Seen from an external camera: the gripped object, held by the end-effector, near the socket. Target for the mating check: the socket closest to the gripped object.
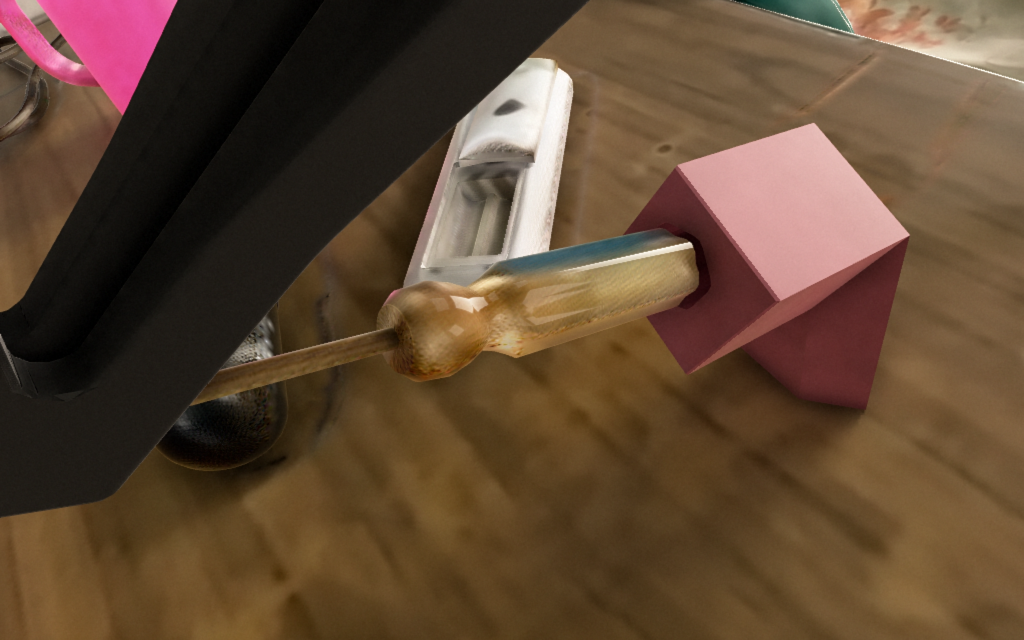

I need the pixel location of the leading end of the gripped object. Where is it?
[677, 265]

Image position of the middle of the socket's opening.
[675, 266]

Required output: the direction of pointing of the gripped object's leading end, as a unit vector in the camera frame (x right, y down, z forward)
[0.77, -0.21, 0.60]

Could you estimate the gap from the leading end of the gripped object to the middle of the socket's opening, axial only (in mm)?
1.5 mm

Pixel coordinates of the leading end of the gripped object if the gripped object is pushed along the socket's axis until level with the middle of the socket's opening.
[683, 262]

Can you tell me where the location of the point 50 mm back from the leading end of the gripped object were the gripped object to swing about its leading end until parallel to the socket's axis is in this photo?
[426, 369]

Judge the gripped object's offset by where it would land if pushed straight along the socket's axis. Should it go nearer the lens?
No

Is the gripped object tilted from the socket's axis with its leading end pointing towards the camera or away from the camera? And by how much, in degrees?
Away, 7 deg

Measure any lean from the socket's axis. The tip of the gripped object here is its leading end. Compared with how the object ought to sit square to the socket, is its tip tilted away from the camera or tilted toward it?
Away from the camera

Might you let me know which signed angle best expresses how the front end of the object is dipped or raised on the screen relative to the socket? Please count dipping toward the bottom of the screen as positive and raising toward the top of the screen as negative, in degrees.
+5°

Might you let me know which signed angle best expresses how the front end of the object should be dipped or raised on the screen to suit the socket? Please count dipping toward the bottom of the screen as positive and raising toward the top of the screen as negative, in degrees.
-5°
